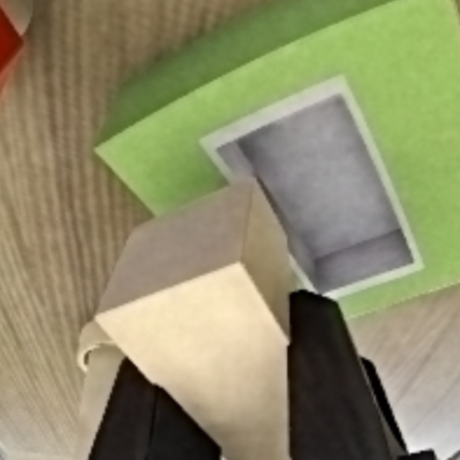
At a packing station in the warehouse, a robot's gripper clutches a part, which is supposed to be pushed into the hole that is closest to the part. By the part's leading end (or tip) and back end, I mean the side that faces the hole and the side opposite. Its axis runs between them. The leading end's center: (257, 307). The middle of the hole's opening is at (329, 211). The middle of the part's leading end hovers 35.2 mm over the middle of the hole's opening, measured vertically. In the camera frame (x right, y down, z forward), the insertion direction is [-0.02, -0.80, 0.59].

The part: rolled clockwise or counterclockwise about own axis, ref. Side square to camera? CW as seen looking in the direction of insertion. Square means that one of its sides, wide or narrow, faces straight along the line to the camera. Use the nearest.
Counterclockwise
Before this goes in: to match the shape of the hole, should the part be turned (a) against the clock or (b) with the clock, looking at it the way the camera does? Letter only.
a
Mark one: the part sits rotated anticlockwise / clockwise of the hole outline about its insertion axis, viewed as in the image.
clockwise
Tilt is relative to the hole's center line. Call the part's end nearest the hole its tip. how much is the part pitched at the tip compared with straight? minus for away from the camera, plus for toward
-11.7°
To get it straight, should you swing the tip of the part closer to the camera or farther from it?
closer
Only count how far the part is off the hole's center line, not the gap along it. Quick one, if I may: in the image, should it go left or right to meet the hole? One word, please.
right
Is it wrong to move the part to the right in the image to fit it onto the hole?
No
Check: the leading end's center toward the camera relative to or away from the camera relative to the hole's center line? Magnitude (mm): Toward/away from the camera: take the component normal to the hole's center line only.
Toward, 4 mm
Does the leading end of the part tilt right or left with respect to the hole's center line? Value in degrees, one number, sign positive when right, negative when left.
+4.3
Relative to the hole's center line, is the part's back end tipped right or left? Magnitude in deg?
Left, 4.3°
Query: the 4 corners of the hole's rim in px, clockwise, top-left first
(214, 149), (341, 92), (415, 262), (319, 295)
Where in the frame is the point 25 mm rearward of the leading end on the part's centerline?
(247, 390)
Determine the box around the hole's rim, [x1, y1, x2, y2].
[214, 92, 415, 295]
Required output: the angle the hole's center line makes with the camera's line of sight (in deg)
42.0°
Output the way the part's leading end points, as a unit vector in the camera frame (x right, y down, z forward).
[0.08, -0.67, 0.73]
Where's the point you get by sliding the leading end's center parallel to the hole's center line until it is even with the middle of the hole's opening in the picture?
(254, 210)
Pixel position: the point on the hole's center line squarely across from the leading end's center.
(346, 307)
